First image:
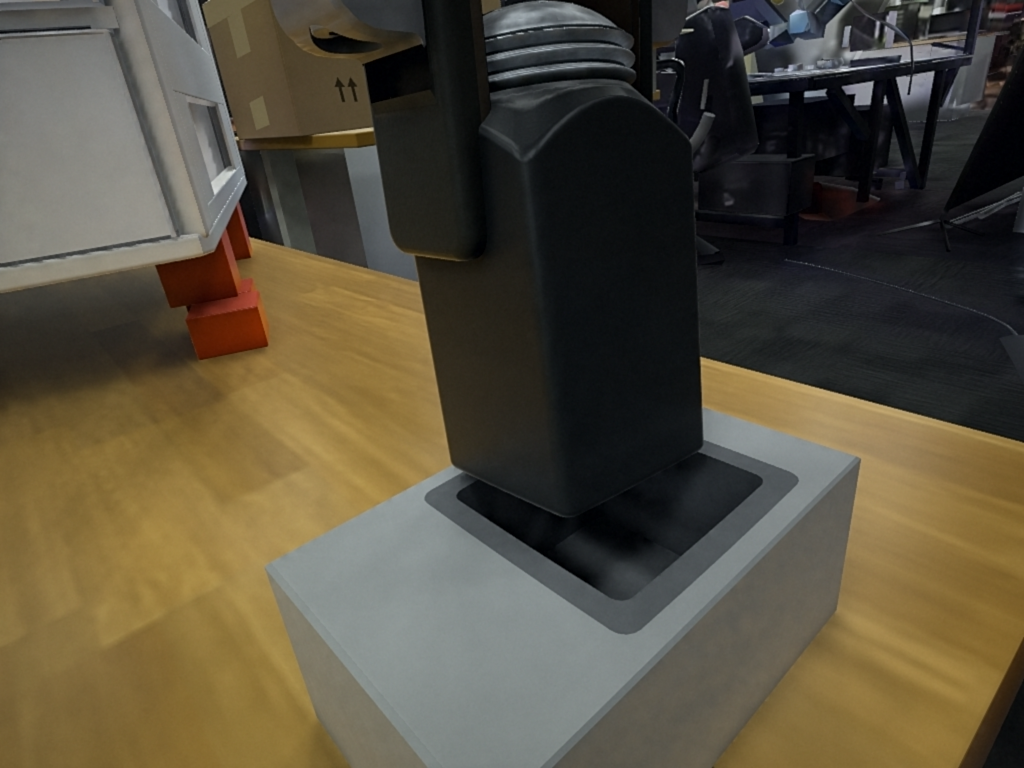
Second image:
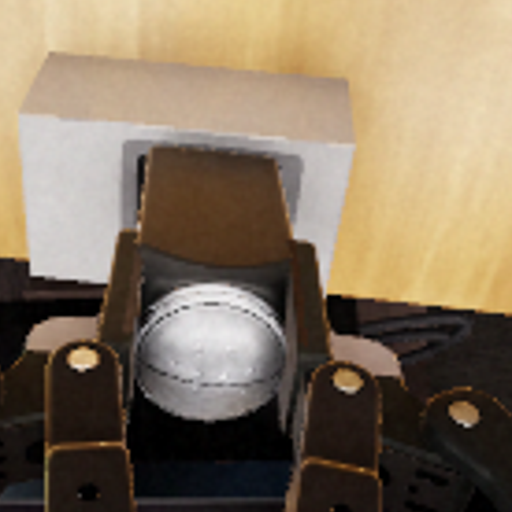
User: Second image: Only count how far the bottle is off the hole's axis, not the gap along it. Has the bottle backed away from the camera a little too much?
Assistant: No
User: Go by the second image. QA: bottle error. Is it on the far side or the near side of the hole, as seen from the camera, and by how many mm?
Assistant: Near side, 6.9 mm
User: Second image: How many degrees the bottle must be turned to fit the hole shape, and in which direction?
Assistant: 3° counterclockwise
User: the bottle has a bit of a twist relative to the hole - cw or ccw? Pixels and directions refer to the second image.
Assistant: cw
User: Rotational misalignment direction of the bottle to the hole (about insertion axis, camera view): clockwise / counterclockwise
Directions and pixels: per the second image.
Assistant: clockwise
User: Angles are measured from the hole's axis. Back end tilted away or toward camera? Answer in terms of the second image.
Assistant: toward
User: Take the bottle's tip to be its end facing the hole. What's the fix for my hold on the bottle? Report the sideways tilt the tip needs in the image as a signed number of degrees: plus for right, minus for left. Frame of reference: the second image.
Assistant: 4°
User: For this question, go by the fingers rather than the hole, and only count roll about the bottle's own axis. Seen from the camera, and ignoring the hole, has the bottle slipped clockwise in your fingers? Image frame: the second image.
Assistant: Yes
